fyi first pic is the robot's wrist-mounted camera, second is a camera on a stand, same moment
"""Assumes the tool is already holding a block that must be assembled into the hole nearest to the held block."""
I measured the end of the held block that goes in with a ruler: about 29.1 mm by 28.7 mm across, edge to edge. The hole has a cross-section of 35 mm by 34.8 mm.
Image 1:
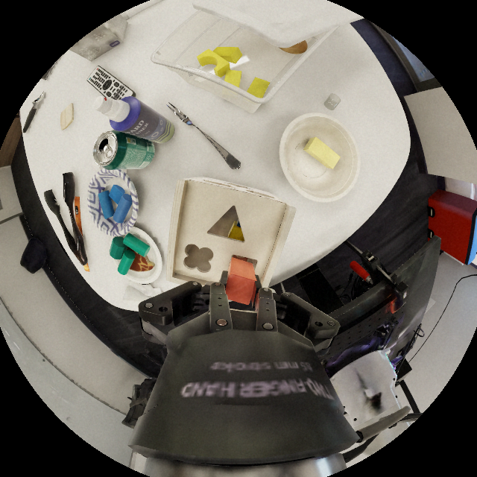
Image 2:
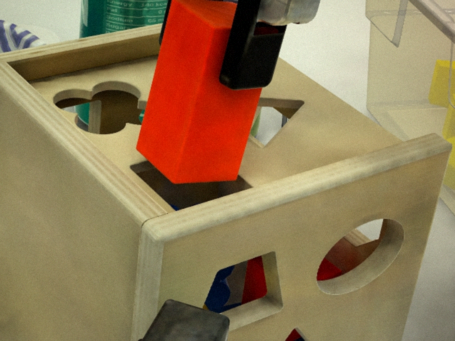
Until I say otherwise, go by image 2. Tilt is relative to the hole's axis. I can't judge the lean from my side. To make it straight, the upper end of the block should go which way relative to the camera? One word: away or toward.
toward
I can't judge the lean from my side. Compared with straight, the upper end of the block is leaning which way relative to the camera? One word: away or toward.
away
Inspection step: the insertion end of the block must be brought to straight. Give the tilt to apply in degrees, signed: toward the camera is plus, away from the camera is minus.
-8°
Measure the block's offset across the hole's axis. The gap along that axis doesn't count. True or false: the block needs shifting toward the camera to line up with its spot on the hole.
True
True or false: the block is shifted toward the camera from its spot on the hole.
False
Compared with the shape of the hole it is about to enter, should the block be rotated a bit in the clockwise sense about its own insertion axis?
No
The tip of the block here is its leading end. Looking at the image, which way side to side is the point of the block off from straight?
Left
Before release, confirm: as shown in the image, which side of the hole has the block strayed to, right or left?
Left
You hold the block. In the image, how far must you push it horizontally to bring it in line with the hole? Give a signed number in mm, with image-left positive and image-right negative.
-3 mm
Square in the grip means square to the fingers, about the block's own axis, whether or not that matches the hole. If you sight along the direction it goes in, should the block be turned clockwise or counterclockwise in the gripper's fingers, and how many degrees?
Counterclockwise, 10 degrees
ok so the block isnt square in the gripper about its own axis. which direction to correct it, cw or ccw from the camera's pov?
ccw
